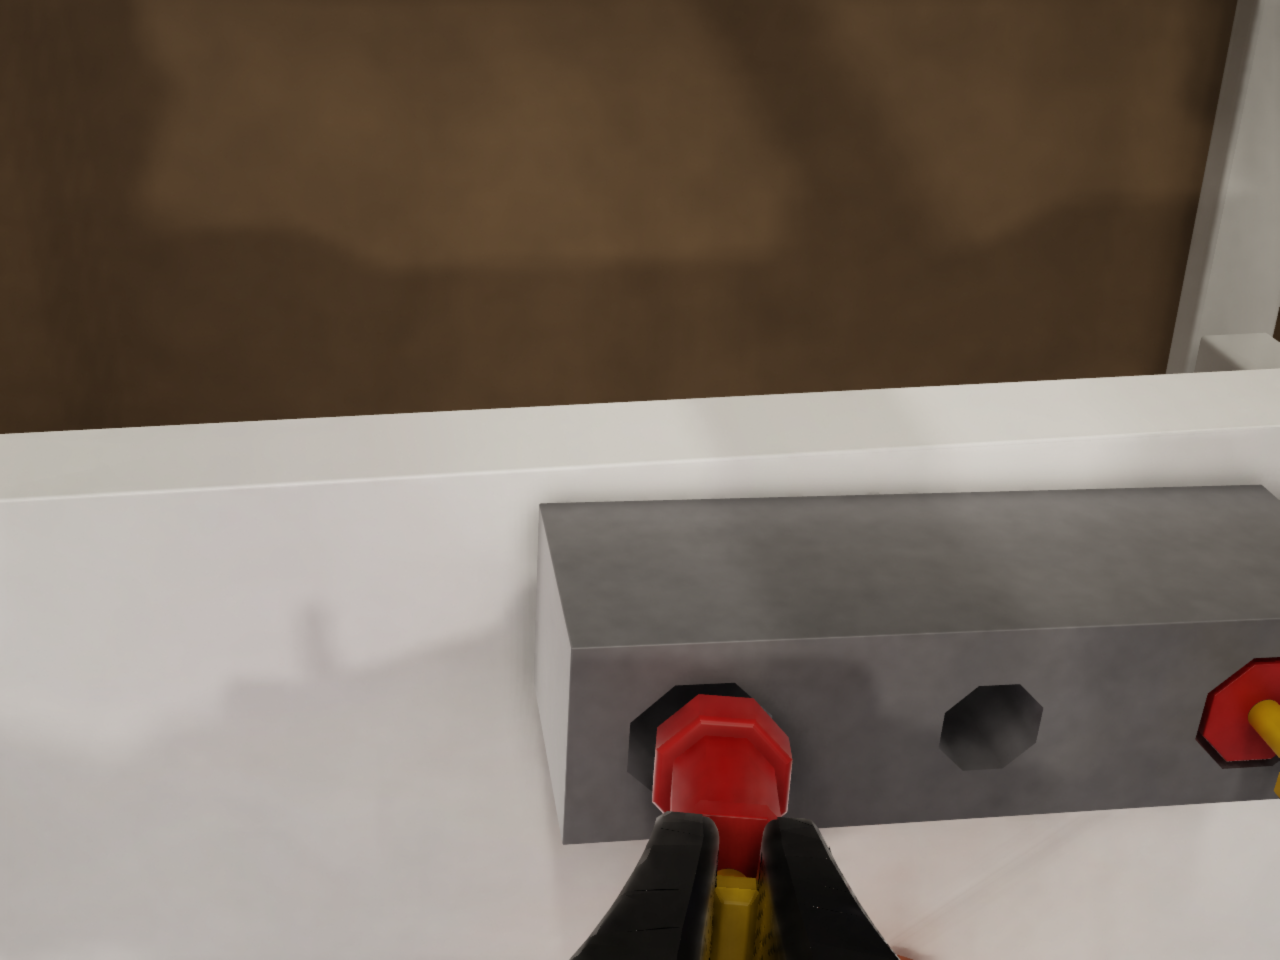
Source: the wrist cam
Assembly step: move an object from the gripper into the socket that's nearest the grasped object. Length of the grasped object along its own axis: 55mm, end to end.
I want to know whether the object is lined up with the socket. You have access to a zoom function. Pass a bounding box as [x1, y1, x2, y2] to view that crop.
[460, 400, 1020, 960]
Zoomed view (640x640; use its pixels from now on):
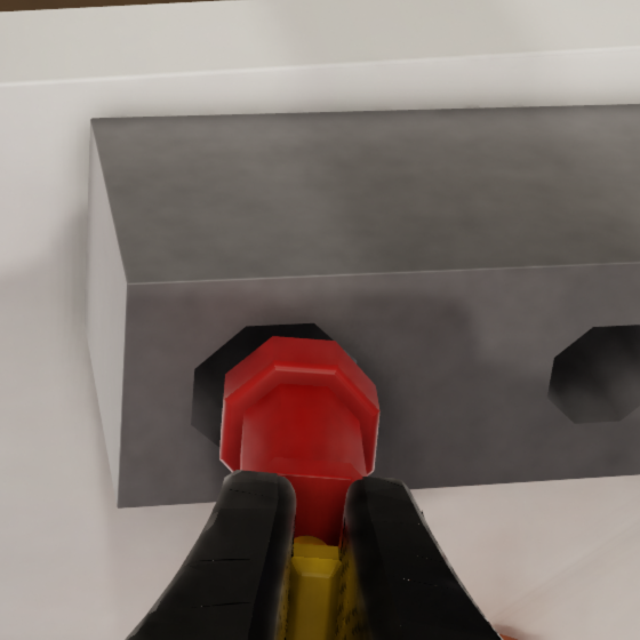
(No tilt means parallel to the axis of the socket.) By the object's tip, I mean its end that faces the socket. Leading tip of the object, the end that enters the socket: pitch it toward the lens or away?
Toward the lens
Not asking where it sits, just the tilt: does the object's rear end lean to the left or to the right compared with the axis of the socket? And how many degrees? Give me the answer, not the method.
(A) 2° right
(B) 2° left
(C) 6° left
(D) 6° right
C
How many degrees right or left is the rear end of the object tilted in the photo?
6° left.
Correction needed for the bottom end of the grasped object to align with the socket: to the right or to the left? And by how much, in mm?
2 mm left
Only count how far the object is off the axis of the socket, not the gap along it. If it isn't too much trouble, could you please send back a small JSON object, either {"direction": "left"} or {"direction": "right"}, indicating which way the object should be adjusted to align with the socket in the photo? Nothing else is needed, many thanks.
{"direction": "left"}
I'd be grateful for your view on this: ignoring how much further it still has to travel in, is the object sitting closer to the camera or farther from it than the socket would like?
closer
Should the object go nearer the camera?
No
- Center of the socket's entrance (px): [273, 392]
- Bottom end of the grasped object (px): [297, 405]
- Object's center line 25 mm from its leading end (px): [302, 494]
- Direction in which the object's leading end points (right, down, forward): [0.03, -0.22, 0.97]
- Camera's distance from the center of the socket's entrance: 23.0 cm
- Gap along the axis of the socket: 6 mm
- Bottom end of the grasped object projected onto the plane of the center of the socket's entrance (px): [288, 377]
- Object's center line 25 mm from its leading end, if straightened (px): [343, 539]
